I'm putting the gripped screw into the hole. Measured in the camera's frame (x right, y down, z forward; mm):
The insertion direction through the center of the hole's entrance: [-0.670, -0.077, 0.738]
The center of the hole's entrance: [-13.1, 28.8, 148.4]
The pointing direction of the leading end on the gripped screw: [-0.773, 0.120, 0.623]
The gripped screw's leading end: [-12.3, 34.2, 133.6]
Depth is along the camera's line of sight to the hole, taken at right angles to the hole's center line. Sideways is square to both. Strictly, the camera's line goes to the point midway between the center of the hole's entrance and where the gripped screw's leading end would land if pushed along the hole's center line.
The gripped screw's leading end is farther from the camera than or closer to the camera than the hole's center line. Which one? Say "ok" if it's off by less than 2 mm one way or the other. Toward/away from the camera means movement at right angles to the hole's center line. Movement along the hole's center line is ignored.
closer

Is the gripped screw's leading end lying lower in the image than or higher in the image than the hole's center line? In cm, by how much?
0.8 cm lower

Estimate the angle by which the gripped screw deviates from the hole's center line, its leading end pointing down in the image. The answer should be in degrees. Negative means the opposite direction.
14

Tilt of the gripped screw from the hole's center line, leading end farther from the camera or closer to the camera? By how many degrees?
3° closer
